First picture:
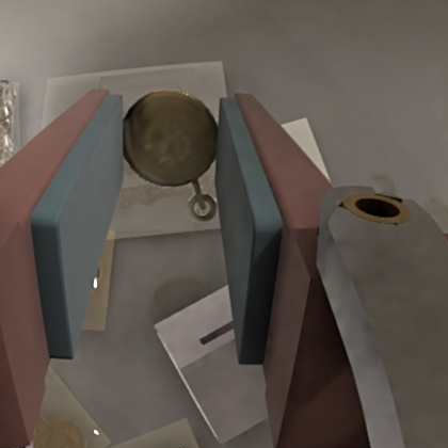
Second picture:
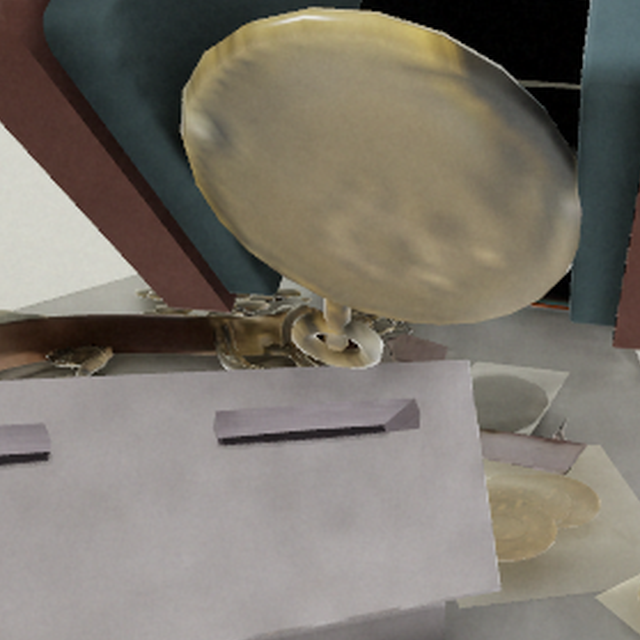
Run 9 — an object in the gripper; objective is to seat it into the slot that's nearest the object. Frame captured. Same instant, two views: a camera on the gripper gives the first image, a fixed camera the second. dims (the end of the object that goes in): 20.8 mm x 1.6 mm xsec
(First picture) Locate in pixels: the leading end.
(208, 220)

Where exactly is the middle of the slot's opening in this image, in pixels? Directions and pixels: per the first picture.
(241, 319)

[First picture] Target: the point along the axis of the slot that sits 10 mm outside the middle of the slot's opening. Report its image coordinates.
(225, 285)

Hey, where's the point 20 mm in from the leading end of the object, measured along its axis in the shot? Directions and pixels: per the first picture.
(171, 142)

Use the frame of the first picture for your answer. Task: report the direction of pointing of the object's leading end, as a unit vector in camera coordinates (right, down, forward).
[0.39, 0.81, 0.43]

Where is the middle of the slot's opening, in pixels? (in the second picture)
(323, 420)

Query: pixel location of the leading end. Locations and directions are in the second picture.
(331, 360)

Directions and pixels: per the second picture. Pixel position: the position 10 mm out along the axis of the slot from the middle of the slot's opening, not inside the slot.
(334, 403)

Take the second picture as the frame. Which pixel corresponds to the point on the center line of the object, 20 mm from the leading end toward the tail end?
(387, 215)

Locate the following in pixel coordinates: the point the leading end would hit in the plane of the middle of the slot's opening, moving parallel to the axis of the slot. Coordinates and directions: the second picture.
(300, 418)

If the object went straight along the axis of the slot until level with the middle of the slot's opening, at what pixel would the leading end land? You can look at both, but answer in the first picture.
(250, 315)

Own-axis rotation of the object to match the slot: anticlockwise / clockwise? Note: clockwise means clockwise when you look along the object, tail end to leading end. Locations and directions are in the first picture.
anticlockwise

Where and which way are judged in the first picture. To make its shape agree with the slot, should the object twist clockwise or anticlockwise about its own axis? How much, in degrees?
20° anticlockwise

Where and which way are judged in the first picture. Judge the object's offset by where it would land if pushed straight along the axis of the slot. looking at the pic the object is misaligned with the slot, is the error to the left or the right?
to the right

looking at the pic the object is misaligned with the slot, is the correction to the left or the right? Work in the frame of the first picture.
to the left

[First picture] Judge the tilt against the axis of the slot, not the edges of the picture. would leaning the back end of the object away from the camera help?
yes

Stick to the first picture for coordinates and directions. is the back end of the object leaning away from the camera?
no
